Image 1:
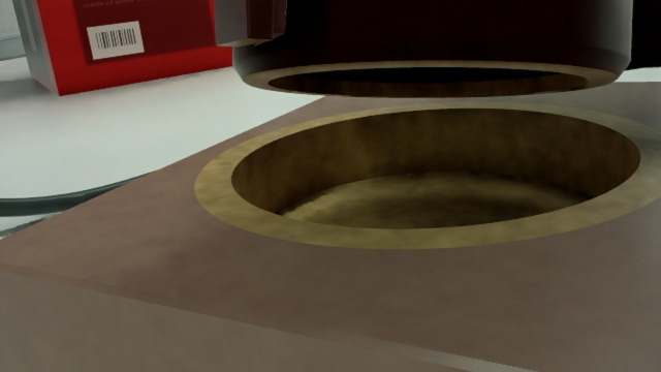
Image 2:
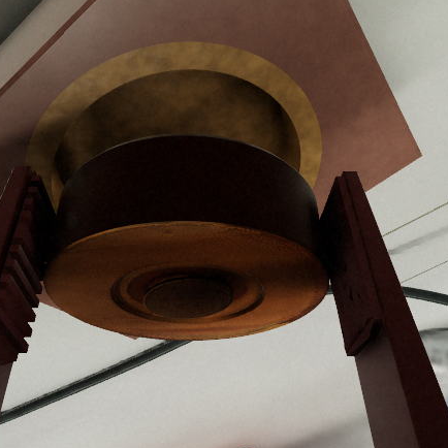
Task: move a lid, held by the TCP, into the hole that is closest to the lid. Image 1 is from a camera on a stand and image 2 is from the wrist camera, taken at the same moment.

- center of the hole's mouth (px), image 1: [425, 152]
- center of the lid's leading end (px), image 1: [423, 85]
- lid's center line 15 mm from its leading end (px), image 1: [424, 13]
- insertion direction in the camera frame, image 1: [0.10, 0.94, 0.32]
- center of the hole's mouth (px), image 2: [183, 187]
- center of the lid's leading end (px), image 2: [190, 216]
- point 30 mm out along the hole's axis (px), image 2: [199, 251]
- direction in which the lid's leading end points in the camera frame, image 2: [-0.02, -0.85, 0.53]
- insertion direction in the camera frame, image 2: [-0.23, -0.71, 0.67]
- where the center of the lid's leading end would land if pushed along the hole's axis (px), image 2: [183, 186]
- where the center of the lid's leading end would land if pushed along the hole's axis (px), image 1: [426, 153]
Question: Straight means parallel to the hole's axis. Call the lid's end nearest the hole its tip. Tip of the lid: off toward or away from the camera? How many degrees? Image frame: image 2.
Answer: Toward, 10°
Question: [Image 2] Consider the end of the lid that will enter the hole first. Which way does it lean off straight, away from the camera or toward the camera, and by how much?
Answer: Toward the camera, 10°
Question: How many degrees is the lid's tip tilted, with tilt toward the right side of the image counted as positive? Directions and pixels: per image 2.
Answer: 13°
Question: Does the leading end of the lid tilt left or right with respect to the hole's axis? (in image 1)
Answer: left
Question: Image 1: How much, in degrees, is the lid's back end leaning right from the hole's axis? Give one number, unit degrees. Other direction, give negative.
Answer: 4
